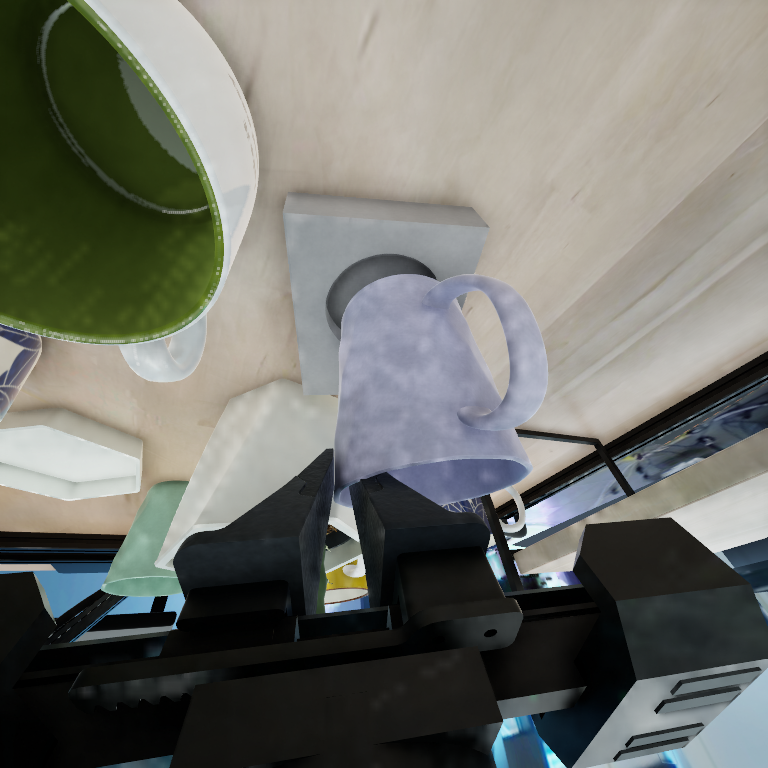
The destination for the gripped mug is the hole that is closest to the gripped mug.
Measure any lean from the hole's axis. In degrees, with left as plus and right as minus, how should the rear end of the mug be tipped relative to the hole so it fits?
-3°
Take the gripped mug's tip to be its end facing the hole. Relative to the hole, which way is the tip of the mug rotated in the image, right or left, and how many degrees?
Right, 3 degrees
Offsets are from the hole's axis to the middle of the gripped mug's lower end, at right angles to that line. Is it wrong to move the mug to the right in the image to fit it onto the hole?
Yes
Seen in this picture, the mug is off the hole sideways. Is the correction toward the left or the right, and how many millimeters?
Toward the left, 7.4 mm
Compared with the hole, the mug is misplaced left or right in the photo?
Right
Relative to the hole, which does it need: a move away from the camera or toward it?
toward
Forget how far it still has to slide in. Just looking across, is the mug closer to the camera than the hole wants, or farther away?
farther away
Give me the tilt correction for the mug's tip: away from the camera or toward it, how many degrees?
Away from the camera, 10°
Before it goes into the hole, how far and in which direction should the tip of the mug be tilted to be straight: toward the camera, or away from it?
10° away from the camera
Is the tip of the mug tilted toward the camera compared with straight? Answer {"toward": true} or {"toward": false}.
{"toward": true}
